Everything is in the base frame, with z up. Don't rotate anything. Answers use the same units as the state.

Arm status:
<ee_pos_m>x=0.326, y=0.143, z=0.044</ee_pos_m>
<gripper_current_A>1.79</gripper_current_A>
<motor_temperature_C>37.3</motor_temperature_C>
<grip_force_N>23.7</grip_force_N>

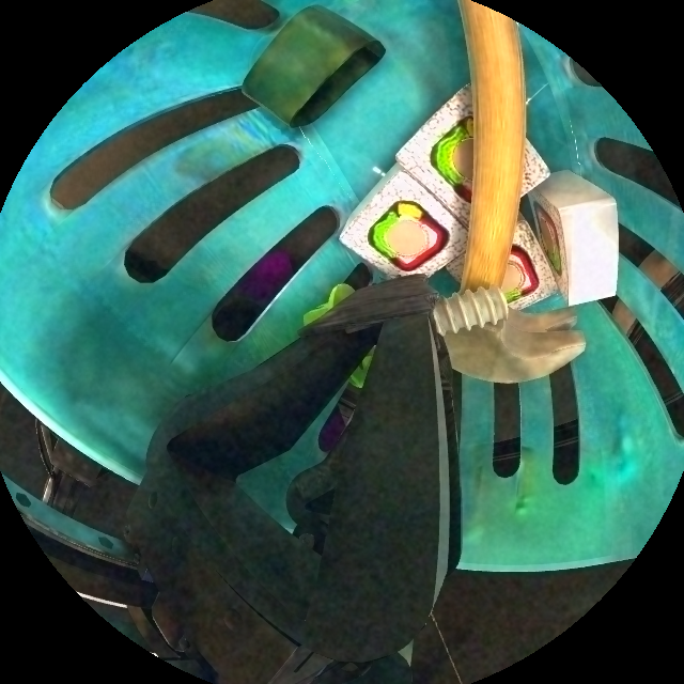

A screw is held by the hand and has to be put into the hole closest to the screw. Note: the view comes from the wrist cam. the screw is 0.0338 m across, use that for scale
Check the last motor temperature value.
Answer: 37.3 C
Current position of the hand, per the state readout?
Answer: x=0.326, y=0.143, z=0.044
